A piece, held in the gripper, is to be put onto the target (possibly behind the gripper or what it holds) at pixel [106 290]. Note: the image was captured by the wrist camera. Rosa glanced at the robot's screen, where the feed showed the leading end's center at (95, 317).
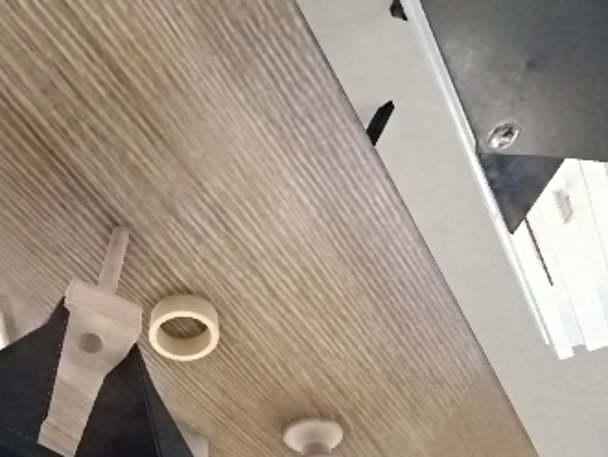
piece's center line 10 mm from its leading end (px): (92, 333)
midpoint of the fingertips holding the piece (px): (94, 330)
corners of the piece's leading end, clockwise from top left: (73, 276), (144, 306), (114, 353), (48, 327)
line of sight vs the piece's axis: 40°
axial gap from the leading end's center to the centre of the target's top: 2.2 cm
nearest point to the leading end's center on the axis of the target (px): (97, 323)
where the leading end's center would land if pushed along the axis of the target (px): (103, 285)
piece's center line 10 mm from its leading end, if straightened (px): (90, 334)
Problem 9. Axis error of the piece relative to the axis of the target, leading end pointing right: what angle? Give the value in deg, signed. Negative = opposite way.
-2
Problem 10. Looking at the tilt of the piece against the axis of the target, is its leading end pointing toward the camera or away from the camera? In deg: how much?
3° away
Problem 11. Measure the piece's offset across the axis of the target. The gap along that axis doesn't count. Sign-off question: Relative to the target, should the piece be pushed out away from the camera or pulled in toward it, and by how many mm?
Out away from the camera, 3 mm
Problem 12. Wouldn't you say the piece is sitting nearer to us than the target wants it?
Yes
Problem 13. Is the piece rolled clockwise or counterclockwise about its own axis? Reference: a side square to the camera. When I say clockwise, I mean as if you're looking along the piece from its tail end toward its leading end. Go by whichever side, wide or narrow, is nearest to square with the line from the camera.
clockwise
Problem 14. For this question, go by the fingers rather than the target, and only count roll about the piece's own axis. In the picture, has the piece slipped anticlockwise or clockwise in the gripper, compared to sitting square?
anticlockwise
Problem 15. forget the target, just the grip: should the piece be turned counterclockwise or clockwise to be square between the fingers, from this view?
clockwise
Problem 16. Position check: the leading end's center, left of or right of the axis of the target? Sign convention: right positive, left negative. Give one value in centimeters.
-0.2
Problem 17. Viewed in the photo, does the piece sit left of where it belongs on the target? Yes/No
Yes
